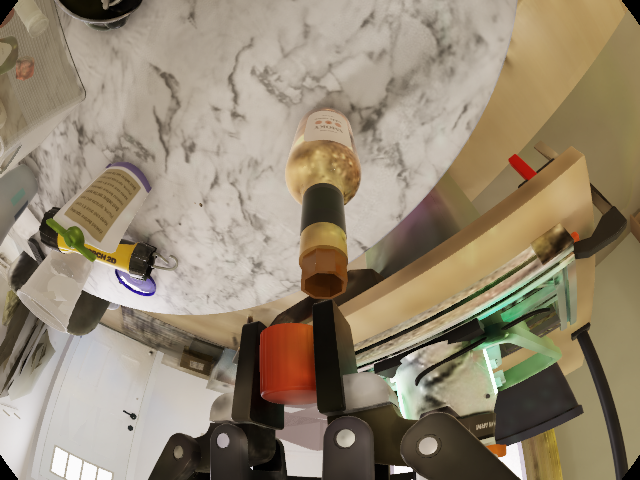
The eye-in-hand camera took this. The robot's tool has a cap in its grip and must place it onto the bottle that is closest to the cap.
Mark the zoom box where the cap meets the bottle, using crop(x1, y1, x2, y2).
crop(200, 220, 390, 410)
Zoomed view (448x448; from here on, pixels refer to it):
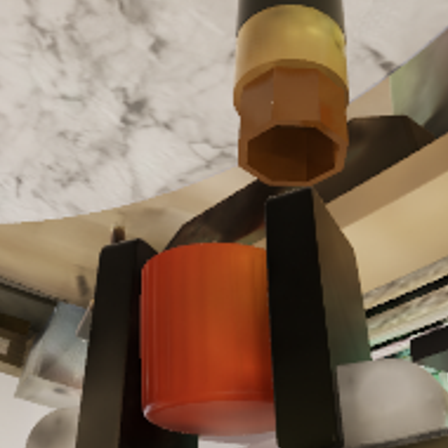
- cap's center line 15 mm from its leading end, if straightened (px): x=215, y=375
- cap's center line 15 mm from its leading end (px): x=221, y=375
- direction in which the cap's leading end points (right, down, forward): [-0.05, -0.67, 0.74]
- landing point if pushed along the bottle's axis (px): x=230, y=163
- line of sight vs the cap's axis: 64°

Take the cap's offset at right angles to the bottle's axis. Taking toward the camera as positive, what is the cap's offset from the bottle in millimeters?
-3 mm

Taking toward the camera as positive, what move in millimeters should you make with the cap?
3 mm
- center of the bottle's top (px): x=292, y=155

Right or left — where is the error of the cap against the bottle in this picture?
Left

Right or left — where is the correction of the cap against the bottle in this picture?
Right
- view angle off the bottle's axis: 52°
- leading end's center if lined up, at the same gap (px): x=293, y=272
